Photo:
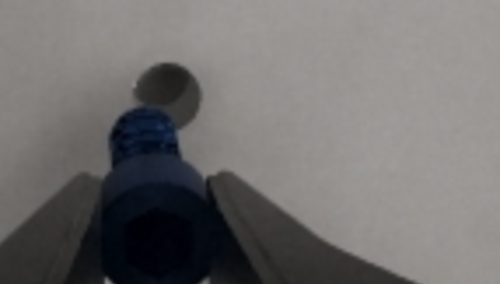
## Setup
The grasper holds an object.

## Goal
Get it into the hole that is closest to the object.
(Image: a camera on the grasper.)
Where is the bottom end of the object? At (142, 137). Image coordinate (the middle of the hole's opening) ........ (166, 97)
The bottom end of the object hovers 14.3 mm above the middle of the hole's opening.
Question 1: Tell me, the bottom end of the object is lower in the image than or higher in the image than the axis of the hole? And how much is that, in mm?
Lower, 1 mm
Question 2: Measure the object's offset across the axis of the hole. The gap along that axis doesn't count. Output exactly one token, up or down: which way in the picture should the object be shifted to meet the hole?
up
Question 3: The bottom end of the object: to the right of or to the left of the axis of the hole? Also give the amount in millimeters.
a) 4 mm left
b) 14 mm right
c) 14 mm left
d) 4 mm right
a
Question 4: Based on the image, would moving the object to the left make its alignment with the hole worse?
Yes
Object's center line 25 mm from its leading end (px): (155, 228)
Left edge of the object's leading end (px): (109, 137)
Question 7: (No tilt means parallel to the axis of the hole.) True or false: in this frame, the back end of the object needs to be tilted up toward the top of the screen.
True
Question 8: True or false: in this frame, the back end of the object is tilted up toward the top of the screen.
False
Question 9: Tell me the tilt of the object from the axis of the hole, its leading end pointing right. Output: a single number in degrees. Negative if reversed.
1.2
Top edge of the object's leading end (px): (143, 104)
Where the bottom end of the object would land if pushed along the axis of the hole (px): (135, 109)
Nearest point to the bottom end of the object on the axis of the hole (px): (177, 124)
